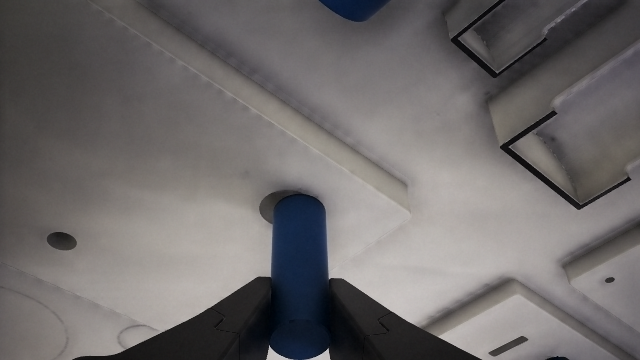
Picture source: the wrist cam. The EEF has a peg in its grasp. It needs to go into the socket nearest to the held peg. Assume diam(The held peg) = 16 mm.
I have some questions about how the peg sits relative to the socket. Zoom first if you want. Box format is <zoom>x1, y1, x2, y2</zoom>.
<zoom>180, 100, 410, 330</zoom>
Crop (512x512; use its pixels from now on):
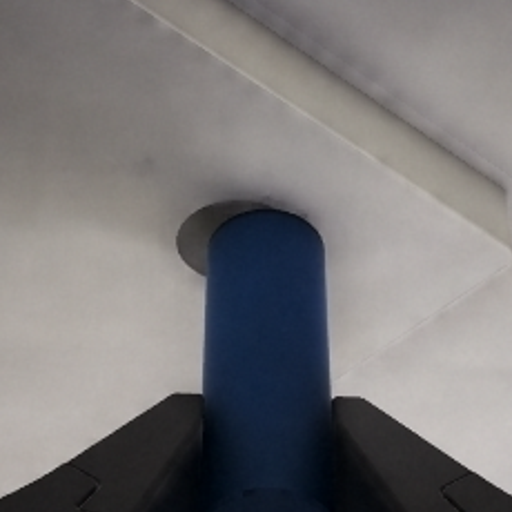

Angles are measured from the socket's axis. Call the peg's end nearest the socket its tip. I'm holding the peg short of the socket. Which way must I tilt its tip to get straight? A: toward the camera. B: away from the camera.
A

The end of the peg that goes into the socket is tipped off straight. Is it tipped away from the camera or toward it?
away

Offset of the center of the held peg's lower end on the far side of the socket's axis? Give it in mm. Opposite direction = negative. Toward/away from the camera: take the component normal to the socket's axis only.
-0.3

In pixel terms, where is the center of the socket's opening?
(238, 243)

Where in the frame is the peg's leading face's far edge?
(265, 294)

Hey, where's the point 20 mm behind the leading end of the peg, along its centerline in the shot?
(266, 356)

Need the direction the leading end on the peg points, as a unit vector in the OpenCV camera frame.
[-0.02, -0.63, 0.77]

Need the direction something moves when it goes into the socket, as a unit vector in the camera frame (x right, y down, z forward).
[-0.02, -0.72, 0.70]

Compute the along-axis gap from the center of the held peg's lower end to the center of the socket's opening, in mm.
1.6

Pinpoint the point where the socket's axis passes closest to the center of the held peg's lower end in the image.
(238, 252)

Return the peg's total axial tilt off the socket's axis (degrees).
7
